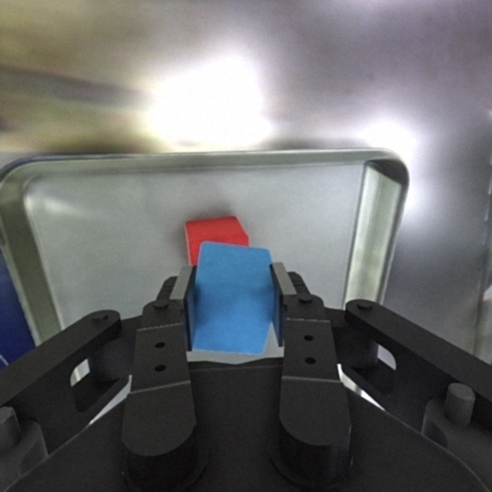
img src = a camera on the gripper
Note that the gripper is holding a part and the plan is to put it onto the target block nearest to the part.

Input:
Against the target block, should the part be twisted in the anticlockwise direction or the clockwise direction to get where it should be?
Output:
anticlockwise

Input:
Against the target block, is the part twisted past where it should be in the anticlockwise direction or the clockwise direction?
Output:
clockwise

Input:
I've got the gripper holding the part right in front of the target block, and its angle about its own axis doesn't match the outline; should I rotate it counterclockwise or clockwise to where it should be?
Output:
Rotate it 11° counterclockwise.

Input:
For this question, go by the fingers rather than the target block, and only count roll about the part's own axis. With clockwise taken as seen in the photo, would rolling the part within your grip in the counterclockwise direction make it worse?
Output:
No

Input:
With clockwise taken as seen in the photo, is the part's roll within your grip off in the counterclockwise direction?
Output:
No

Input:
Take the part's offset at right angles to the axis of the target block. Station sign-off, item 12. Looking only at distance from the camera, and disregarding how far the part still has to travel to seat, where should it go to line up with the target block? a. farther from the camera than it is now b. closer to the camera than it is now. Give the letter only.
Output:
a

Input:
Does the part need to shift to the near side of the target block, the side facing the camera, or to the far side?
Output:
far

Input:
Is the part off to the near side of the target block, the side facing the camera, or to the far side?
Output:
near

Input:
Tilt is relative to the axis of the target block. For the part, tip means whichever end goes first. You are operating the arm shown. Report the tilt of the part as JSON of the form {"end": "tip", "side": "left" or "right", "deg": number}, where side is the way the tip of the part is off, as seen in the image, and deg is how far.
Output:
{"end": "tip", "side": "right", "deg": 11}

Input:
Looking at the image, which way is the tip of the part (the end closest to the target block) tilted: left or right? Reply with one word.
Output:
right

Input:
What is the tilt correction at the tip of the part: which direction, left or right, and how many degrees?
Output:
Left, 11°
